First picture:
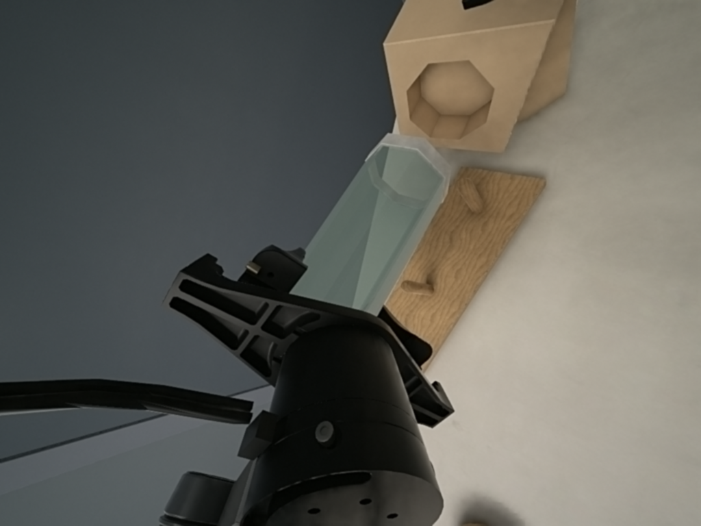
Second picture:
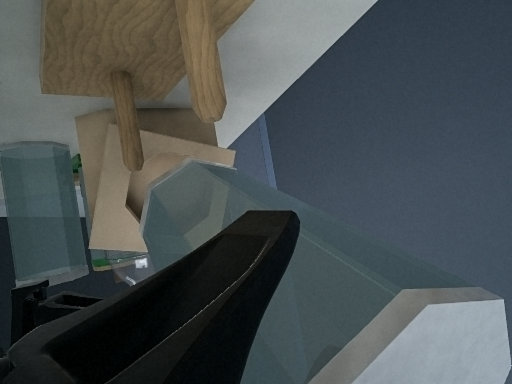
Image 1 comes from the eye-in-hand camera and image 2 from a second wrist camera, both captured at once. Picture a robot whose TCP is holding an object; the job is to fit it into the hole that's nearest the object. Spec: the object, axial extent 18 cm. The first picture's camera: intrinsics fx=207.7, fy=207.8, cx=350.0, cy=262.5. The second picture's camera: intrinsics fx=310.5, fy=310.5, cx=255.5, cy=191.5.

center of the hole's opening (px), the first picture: (445, 106)
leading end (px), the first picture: (408, 172)
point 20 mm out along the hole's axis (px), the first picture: (438, 123)
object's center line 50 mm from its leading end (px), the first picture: (383, 212)
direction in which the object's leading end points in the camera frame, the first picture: [0.52, -0.83, 0.18]
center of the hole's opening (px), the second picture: (172, 194)
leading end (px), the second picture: (198, 213)
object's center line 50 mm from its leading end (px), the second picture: (222, 239)
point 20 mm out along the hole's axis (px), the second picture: (176, 197)
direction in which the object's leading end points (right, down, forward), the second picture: [-0.45, -0.25, 0.86]
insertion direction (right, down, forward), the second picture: [-0.42, -0.13, 0.90]
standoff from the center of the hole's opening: 80.6 mm
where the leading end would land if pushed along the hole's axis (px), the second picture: (177, 197)
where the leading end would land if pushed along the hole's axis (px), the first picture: (440, 104)

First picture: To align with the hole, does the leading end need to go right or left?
right

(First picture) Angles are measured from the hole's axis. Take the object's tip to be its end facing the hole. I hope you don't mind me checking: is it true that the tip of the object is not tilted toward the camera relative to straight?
Yes

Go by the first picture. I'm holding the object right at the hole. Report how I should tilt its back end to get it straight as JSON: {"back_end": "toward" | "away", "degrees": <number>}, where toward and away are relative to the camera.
{"back_end": "away", "degrees": 5}
